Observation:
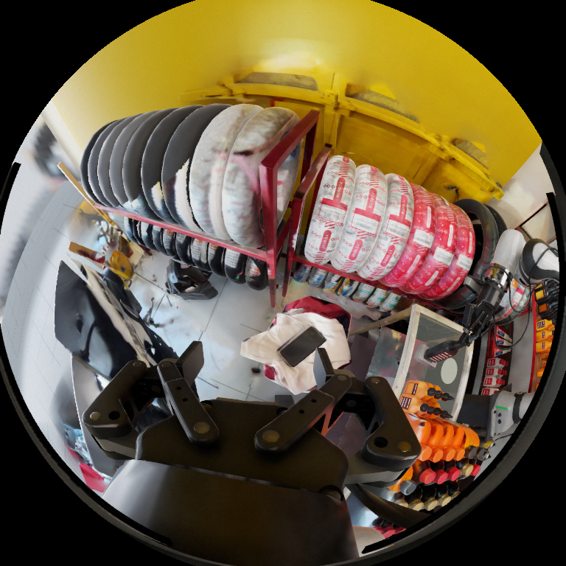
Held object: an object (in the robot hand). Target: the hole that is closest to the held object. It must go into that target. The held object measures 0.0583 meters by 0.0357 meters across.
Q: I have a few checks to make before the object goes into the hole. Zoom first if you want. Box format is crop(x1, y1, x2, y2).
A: crop(410, 290, 510, 390)
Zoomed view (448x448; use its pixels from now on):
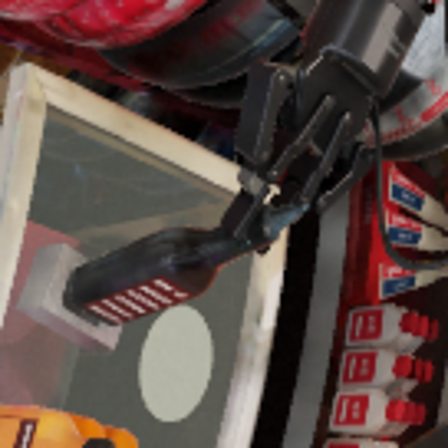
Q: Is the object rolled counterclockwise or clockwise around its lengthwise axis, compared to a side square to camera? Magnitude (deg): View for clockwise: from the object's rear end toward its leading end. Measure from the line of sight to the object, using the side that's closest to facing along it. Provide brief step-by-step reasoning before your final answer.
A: Across its leading end, its midline runs from (91,316) to (97,277)
Square to the camera, that would run from (99,317) to (89,276)
So it's rolled about 35° clockwise
So: 35° clockwise
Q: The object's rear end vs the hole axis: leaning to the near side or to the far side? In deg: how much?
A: 6° to the far side
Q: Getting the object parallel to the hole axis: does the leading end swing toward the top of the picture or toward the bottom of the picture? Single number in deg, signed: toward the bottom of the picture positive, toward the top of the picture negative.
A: -11
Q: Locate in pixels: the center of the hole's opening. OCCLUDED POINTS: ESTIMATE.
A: (91,297)
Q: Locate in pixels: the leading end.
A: (94,297)
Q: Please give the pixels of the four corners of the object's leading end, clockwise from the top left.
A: (74,264), (119,290), (113,329), (67,303)
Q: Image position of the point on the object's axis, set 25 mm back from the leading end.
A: (117,288)
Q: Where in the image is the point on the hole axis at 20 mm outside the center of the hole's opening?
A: (108,296)
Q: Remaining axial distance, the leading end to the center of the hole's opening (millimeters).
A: Unclear at this size: probably 0 to 36 mm. A closer look would help.
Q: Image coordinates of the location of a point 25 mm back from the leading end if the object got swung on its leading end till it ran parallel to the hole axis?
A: (115,295)
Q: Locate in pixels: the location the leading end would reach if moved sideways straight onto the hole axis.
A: (94,297)
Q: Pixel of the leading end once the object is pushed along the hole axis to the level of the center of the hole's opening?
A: (91,297)
